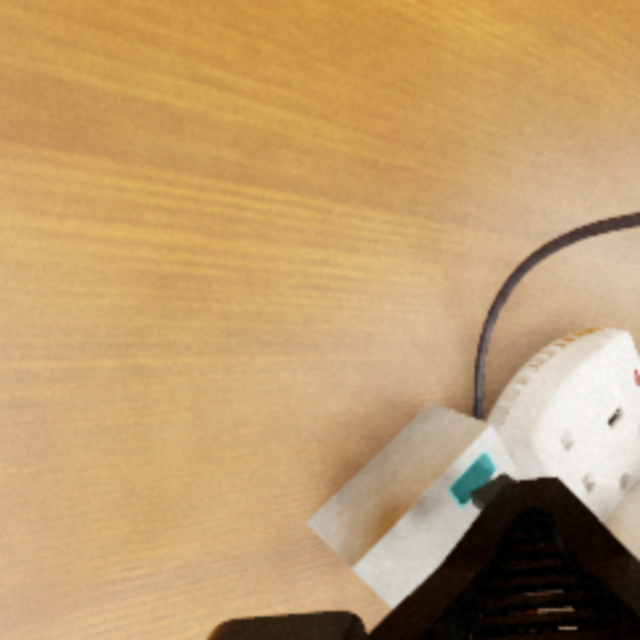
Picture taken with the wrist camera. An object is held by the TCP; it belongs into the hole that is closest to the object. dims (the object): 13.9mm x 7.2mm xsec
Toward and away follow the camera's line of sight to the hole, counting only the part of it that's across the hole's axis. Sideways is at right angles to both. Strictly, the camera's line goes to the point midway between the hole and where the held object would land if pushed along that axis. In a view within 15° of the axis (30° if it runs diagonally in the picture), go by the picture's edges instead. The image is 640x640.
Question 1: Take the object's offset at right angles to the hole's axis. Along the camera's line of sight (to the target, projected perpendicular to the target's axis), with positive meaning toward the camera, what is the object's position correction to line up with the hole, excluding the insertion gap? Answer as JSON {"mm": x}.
{"mm": 2.1}
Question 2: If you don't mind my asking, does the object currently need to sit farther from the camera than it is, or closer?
closer
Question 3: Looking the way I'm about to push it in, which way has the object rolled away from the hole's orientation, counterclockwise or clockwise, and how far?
Clockwise, 16°.
